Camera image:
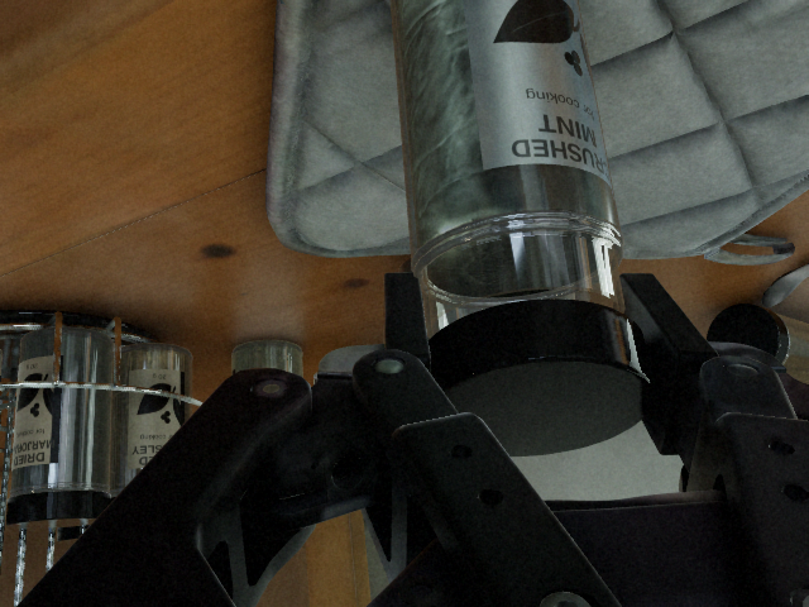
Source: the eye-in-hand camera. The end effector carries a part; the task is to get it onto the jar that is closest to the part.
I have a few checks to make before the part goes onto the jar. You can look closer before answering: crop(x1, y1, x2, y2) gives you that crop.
crop(360, 200, 690, 530)
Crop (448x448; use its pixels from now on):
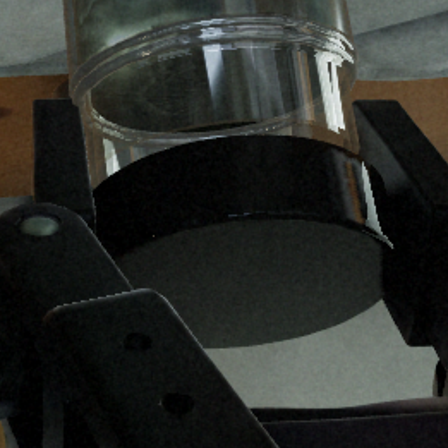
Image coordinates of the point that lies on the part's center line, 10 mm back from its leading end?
(238, 276)
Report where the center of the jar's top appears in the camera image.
(222, 168)
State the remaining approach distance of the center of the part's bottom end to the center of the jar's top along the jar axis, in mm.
7.2 mm
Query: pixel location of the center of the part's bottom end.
(229, 215)
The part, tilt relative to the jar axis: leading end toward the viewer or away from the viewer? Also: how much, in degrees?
Away, 13°
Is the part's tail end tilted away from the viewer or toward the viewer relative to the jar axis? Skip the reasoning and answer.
Toward
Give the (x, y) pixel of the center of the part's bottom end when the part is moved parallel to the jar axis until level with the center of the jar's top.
(223, 169)
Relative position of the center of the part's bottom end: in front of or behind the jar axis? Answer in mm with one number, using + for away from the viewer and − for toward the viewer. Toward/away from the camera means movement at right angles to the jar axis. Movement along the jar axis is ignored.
0.8
